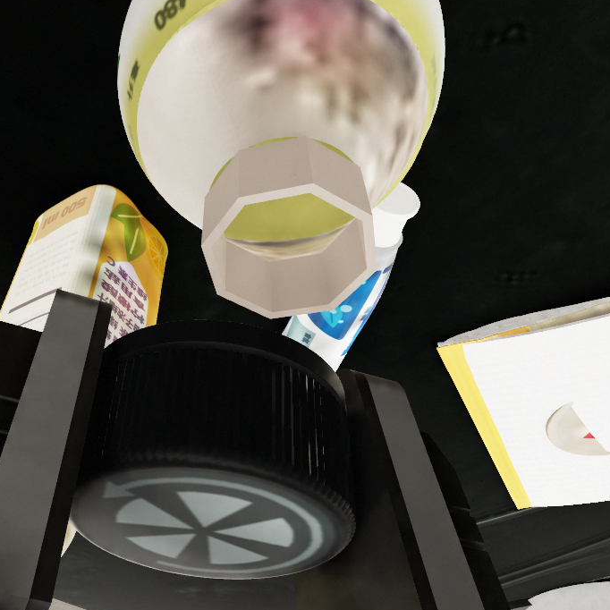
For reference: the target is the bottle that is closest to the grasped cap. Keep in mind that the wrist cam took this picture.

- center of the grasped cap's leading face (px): (212, 401)
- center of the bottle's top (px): (289, 258)
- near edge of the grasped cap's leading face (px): (203, 318)
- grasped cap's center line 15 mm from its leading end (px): (203, 520)
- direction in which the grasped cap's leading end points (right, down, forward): [0.11, -0.73, 0.67]
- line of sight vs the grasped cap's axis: 57°
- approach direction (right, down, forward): [0.09, -0.68, 0.72]
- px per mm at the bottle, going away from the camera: 5.3
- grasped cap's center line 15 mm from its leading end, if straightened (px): (207, 516)
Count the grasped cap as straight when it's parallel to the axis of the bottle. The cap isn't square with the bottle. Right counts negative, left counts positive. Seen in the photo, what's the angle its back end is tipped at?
2°
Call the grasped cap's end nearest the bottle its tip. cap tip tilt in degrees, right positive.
2
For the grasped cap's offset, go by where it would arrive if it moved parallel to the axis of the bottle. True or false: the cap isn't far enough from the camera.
False
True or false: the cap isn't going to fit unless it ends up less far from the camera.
True
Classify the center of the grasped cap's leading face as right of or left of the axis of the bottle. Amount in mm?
left, 10 mm
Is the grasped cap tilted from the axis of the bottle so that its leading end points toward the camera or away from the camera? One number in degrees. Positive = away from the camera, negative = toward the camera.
-4
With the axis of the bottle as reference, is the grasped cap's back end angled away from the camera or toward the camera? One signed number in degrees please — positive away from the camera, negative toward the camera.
4
